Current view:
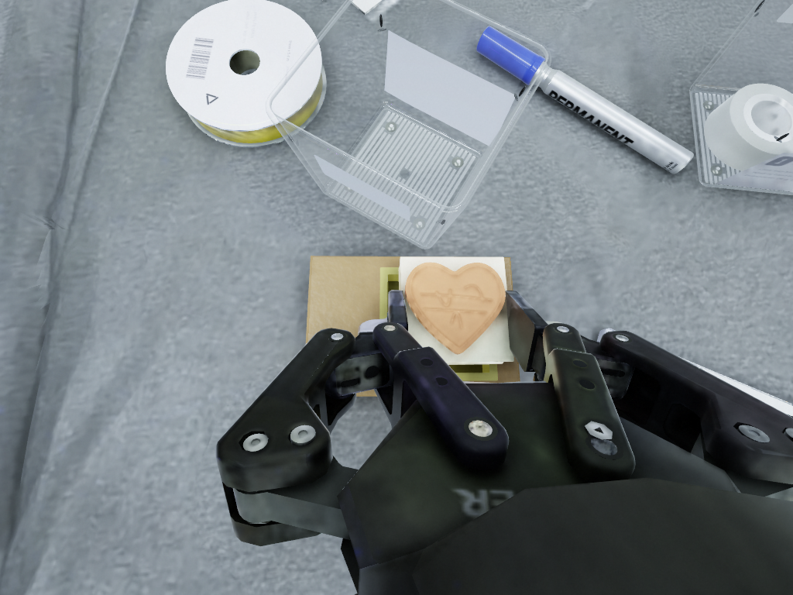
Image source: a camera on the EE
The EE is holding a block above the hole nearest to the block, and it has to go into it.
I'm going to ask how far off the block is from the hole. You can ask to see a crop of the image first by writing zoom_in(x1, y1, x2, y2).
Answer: zoom_in(310, 240, 560, 490)
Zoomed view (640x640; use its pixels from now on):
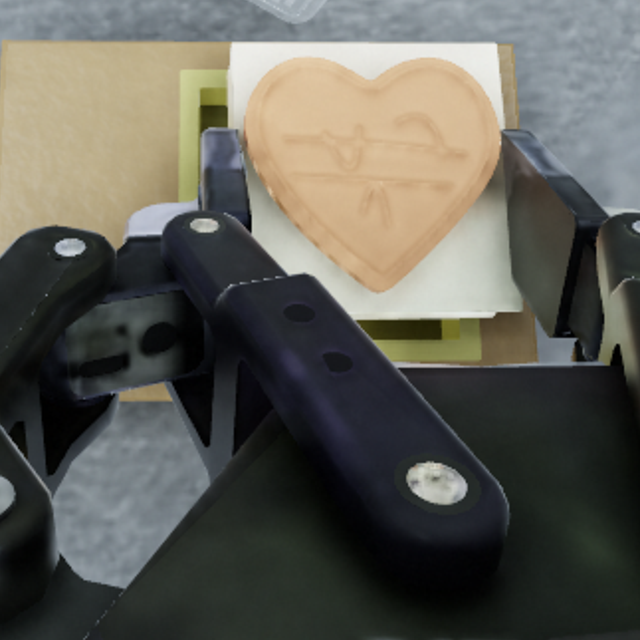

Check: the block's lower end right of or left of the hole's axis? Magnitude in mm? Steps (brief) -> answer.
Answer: Leading end at (354, 192), hole at (326, 210)
Gap along the axis ≈ 1.9 mm
Pushed straight in, it lands at (353, 193)
Its miss has a component of 27.7 px right
Scale that way ≈ 4.88 px/mm
Offset = 27.7 / 4.88 = 5.7 mm
So: Right, 5.7 mm

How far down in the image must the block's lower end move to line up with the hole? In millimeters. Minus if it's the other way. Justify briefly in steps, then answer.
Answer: Leading end at (354, 192), hole at (326, 210)
Gap along the axis ≈ 1.9 mm
Pushed straight in, it lands at (353, 193)
Its miss has a component of 17.0 px up in the image
Scale that way ≈ 4.86 px/mm
Offset = 17.0 / 4.86 = 3.5 mm
So: 3.5

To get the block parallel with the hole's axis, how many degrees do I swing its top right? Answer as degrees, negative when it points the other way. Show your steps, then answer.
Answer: Leading end at (354, 192)
20 mm back along its center line: (375, 169)
If it were straight, that would be at (373, 173)
The difference has a component of 1.9 px right
At about 5.5 px/mm, that's 1.9 / 5.5 = 0.3 mm
Its top leans asin(0.3 / 20) = 1° that way, so its leading end points left
So: -1

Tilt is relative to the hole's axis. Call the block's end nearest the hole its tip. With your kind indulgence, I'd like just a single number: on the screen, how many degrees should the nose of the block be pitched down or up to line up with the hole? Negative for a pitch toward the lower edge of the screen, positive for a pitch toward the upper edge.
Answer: +2°

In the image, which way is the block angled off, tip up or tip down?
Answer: Tip down

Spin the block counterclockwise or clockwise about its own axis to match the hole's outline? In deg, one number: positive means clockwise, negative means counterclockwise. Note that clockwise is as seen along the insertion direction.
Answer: 1
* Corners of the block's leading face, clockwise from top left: (226, 73), (468, 73), (490, 318), (231, 321)
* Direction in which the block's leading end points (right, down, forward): [-0.04, 0.26, 0.97]
